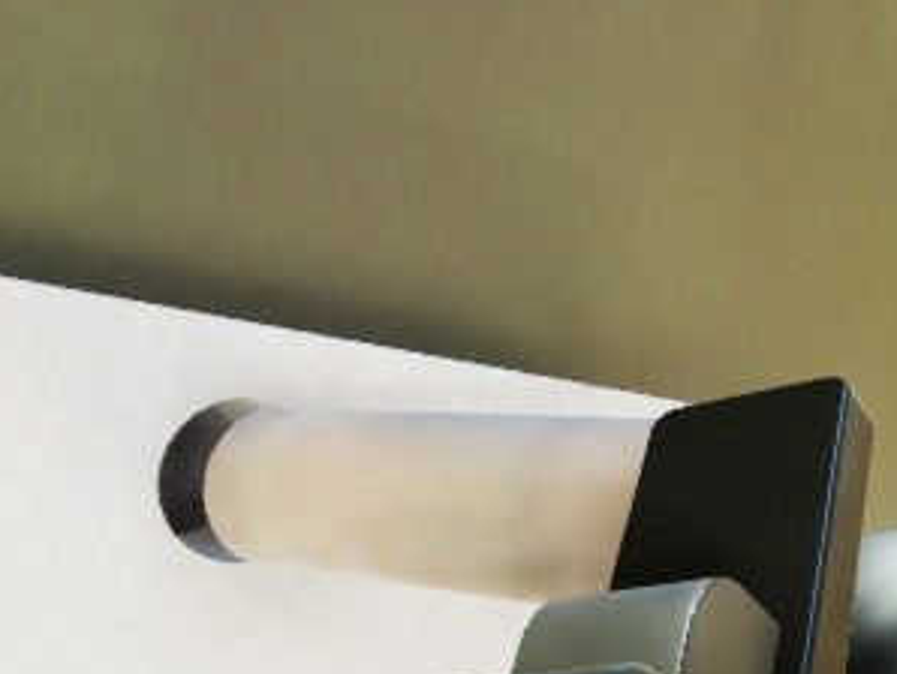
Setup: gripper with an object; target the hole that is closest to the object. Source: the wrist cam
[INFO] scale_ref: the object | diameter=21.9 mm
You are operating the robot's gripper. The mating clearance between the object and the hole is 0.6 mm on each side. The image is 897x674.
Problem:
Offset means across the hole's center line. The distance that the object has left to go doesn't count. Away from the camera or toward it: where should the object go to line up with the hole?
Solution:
Toward it

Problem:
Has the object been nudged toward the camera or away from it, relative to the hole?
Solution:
Away from it

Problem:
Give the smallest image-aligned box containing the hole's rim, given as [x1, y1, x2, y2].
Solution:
[157, 397, 323, 563]

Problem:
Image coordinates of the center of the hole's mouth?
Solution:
[243, 480]

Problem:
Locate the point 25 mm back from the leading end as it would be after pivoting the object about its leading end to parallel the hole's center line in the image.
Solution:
[348, 500]

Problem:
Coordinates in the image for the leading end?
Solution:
[274, 485]

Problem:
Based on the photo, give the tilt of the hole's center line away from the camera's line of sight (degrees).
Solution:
20

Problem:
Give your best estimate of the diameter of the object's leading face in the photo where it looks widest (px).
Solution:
158

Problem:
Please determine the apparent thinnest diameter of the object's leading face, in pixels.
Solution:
134

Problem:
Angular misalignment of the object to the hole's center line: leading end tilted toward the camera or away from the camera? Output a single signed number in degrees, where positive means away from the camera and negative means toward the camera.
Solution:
-13

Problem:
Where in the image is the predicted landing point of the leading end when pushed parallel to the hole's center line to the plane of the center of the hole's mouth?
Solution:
[266, 483]

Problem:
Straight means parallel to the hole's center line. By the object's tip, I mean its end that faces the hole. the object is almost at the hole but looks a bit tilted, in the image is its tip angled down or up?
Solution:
its tip is angled down.

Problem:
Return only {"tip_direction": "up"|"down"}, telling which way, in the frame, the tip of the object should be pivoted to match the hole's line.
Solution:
{"tip_direction": "up"}
